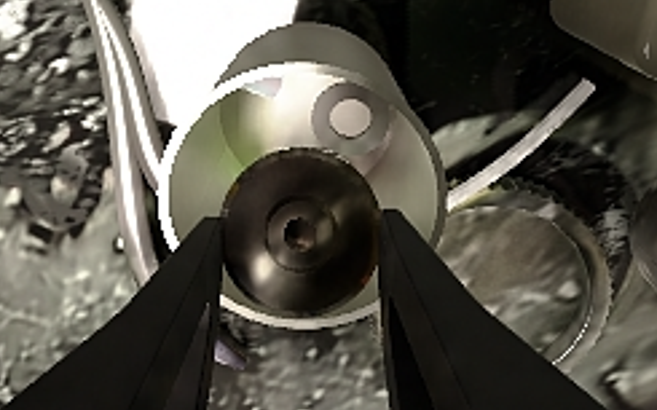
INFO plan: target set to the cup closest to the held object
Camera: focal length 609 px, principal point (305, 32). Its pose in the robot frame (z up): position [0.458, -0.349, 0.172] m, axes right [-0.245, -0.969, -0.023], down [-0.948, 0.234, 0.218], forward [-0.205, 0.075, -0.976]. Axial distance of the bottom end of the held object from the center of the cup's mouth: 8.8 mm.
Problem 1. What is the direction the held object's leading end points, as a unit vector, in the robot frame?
[-0.31, 0.10, -0.94]

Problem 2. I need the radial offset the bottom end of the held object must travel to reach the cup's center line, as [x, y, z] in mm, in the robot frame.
[0.4, -0.1, 0.0]

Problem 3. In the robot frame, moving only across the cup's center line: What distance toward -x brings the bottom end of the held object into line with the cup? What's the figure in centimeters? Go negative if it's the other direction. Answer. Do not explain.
-0.04

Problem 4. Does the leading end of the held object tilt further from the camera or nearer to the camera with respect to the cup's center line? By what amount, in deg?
Further, 19°

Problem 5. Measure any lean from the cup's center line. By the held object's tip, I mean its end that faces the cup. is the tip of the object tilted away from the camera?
yes

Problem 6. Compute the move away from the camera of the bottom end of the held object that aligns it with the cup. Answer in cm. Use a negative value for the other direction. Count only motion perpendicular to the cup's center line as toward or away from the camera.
-0.05

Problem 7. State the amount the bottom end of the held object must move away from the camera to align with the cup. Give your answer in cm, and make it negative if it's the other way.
-0.05

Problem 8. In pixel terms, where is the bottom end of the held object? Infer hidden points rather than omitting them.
(300, 227)

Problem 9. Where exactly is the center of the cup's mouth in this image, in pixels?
(302, 202)

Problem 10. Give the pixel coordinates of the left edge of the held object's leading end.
(220, 222)

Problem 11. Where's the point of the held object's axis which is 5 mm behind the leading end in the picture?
(300, 232)

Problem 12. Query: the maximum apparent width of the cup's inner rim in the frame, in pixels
270 px

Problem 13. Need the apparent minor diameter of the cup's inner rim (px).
246 px

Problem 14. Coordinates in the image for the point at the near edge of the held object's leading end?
(305, 145)

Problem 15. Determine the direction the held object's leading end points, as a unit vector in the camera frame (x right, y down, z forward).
[0.00, 0.12, 0.99]

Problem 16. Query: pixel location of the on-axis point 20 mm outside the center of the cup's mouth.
(298, 258)

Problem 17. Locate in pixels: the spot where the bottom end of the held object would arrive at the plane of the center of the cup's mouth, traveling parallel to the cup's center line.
(301, 204)

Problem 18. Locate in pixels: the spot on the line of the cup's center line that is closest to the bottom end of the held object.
(300, 225)

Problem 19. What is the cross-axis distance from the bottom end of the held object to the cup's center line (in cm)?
0.05 cm
